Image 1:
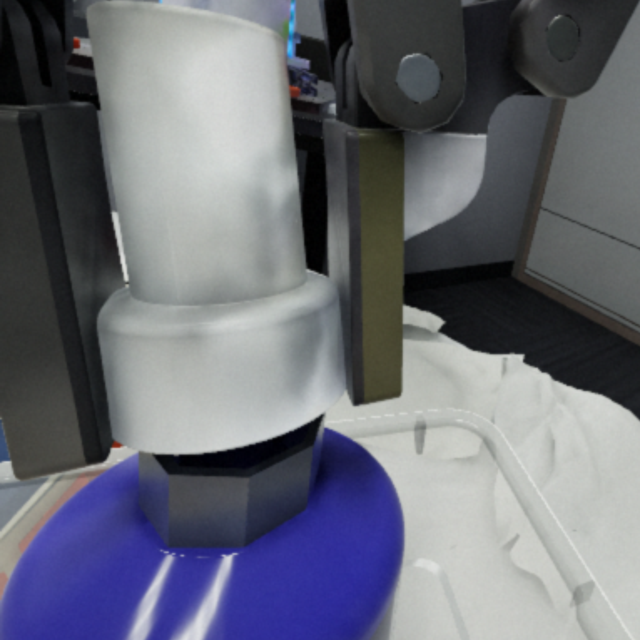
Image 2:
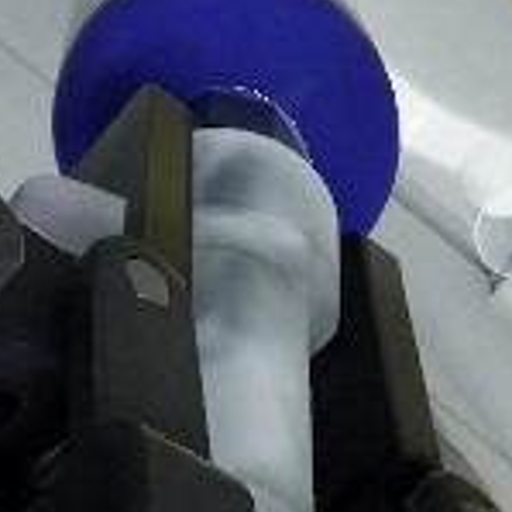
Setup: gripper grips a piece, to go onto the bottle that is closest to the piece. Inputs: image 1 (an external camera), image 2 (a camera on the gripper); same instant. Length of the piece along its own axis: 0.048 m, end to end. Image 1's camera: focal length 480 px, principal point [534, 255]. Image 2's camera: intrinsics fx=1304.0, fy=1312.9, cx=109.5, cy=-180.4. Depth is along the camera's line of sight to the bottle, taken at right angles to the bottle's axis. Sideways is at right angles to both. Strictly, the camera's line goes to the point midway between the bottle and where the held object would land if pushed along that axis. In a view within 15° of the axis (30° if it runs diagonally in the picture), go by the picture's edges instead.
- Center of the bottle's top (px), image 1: [241, 419]
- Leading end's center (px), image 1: [240, 395]
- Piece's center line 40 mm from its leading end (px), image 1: [216, 94]
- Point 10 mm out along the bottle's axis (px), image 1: [245, 359]
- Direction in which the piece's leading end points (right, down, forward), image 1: [-0.05, 0.98, 0.21]
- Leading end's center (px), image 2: [226, 220]
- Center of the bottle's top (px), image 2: [222, 205]
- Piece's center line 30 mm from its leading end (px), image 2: [210, 402]
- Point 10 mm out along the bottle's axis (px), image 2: [220, 242]
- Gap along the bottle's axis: 4 mm
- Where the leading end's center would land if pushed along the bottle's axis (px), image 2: [226, 204]
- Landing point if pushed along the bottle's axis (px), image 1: [238, 421]
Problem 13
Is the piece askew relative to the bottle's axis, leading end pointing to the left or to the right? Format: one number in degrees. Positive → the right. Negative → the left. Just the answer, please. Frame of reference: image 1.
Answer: +6
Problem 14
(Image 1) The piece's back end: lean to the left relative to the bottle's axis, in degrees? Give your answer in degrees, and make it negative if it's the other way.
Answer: +6
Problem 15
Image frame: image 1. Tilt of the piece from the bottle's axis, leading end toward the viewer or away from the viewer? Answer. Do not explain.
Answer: Toward
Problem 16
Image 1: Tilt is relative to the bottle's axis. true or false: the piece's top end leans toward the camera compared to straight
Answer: false
